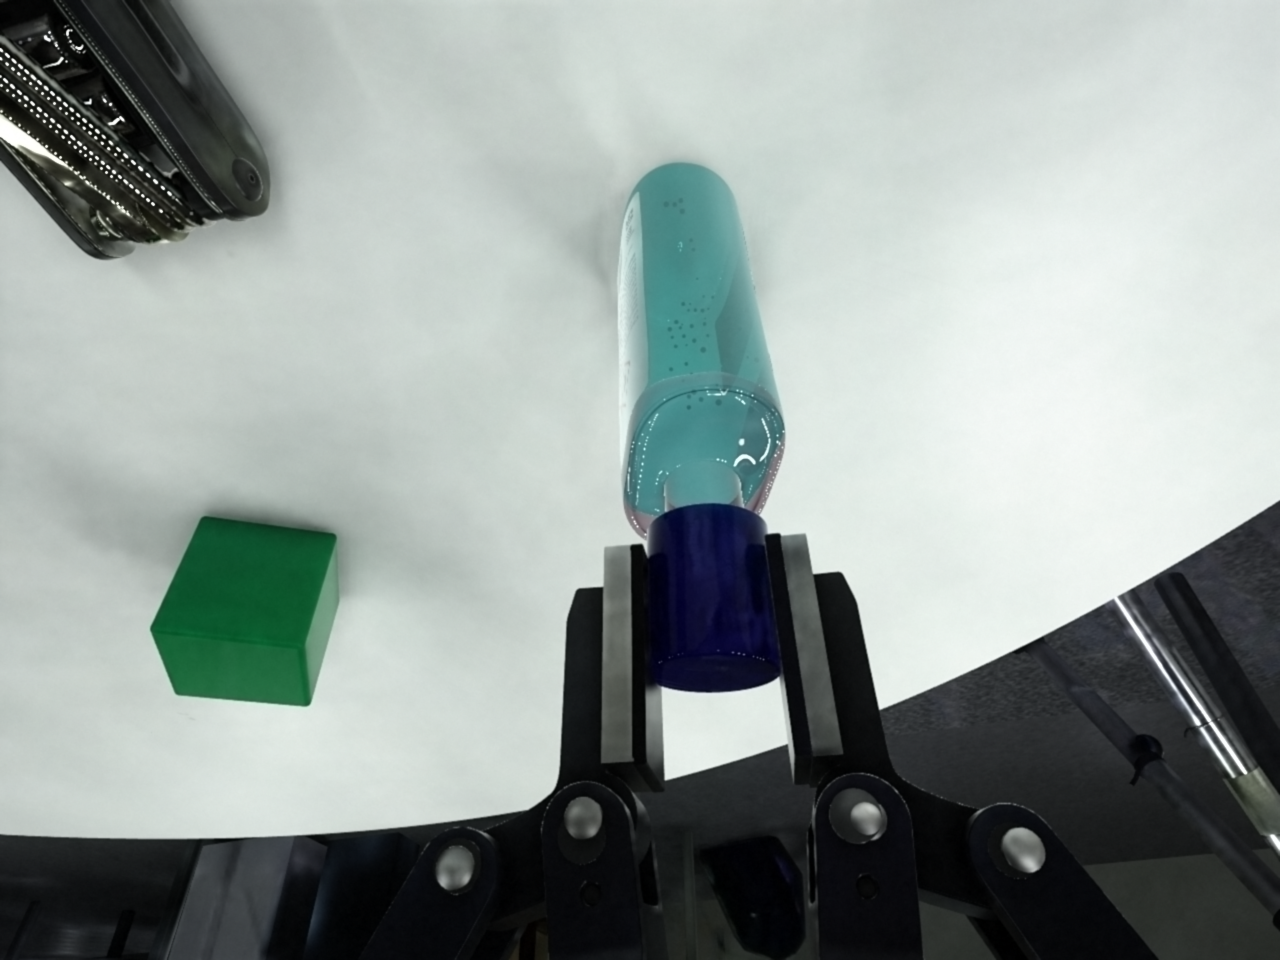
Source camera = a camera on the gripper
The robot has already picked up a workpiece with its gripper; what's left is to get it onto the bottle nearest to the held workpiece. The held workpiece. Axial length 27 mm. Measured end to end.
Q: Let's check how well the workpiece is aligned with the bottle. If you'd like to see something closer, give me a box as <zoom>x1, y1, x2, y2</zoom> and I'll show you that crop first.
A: <zoom>540, 370, 940, 770</zoom>
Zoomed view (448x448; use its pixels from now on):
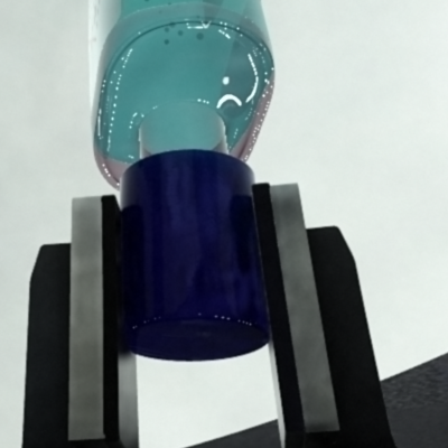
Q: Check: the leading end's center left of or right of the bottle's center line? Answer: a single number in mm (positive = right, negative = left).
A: 0.2
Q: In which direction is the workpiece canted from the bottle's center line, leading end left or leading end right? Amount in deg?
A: 3 deg right
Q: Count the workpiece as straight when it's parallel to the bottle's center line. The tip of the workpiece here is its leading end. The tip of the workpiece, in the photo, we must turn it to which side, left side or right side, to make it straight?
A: left
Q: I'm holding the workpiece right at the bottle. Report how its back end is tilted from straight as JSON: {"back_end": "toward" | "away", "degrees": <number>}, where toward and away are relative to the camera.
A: {"back_end": "away", "degrees": 11}
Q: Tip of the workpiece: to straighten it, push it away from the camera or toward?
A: Away
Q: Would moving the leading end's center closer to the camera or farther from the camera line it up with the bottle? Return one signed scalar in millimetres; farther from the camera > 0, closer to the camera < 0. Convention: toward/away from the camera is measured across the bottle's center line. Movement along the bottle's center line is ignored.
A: 2.3
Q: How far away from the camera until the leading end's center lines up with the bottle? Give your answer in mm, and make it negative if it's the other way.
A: 2.3
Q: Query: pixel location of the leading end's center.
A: x=187, y=180
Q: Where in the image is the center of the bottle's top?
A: x=181, y=132
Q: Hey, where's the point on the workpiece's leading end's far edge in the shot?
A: x=190, y=208
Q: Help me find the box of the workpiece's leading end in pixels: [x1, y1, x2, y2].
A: [119, 147, 254, 209]
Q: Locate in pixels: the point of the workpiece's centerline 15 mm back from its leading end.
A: x=190, y=266
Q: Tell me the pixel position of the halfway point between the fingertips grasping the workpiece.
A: x=184, y=211
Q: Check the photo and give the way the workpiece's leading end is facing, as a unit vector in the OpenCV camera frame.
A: [0.01, -0.86, 0.51]
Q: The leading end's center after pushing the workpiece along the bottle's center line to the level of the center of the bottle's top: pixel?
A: x=181, y=124
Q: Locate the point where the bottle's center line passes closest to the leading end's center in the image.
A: x=186, y=189
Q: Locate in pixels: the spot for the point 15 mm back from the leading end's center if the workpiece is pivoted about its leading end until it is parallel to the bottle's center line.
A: x=195, y=258
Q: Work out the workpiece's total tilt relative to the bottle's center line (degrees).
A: 11
